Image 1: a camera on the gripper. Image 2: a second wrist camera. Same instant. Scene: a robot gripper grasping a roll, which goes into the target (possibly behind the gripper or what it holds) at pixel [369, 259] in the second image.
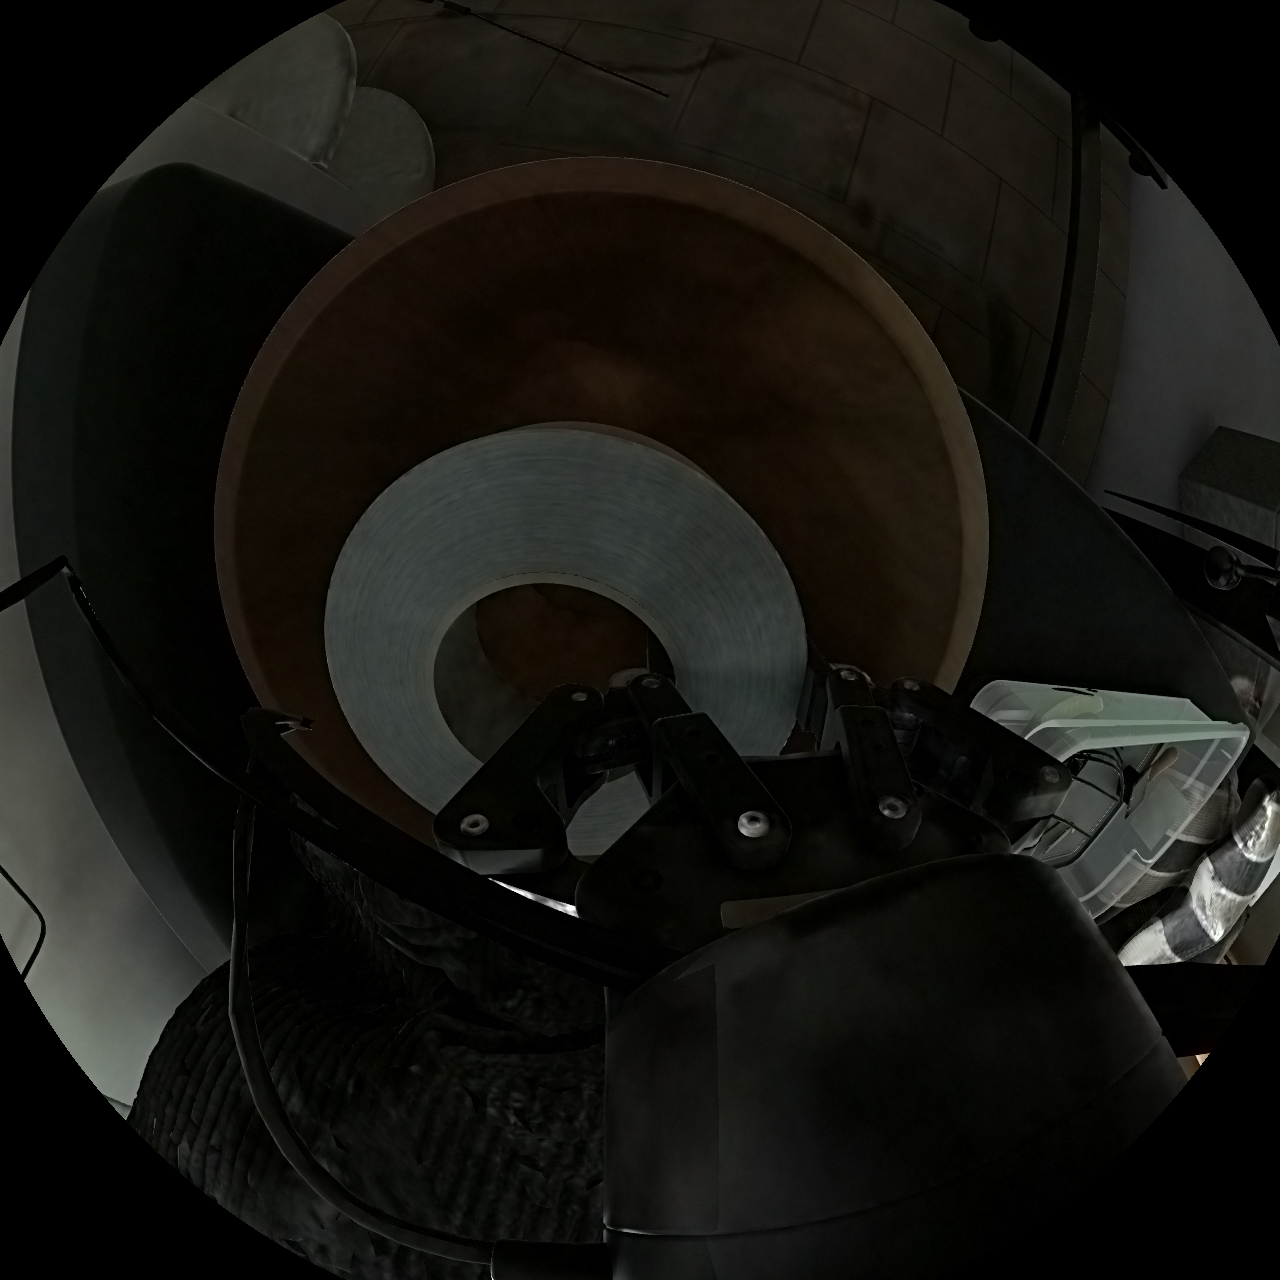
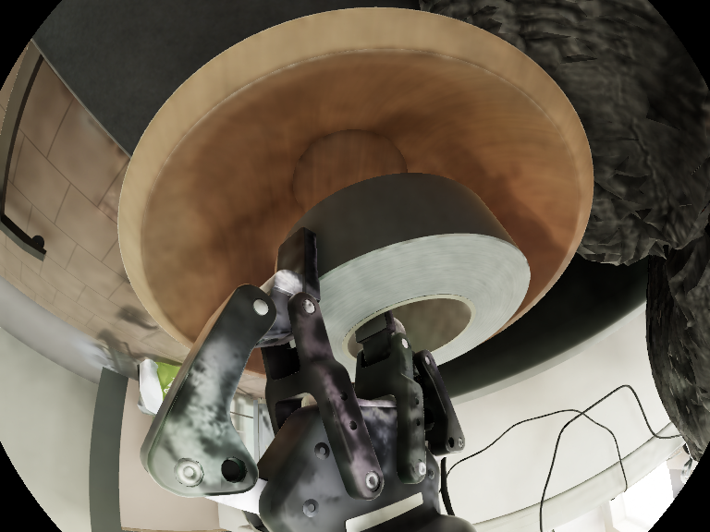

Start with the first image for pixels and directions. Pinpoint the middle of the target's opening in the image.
x=588, y=587

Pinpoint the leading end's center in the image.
x=569, y=628

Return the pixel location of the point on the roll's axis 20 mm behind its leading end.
x=563, y=654

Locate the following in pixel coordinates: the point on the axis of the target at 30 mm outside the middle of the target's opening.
x=581, y=616

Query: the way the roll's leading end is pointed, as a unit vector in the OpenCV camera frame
[-0.02, -0.47, 0.88]

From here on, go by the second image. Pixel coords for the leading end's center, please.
x=391, y=274

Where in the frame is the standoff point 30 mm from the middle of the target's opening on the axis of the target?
x=377, y=293

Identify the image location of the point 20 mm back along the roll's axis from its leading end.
x=399, y=298

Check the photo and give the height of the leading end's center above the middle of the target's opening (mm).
17.8 mm

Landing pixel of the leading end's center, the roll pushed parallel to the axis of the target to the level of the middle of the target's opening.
x=386, y=255

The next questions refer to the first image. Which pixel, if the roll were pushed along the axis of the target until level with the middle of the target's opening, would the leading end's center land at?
x=574, y=610

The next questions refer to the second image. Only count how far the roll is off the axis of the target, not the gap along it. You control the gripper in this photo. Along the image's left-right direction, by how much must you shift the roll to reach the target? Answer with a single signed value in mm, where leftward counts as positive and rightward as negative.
+12.1 mm

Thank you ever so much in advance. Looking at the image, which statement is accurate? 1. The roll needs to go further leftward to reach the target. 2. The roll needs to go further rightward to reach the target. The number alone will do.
1

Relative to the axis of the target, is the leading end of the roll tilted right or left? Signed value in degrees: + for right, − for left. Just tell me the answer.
-1

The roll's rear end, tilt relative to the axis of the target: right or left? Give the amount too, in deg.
Right, 1 deg

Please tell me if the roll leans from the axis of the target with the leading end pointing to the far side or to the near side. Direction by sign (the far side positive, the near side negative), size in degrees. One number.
+1

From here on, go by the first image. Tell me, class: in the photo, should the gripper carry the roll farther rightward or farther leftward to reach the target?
It should carry it farther rightward.

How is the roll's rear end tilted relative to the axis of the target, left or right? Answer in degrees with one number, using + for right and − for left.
+1
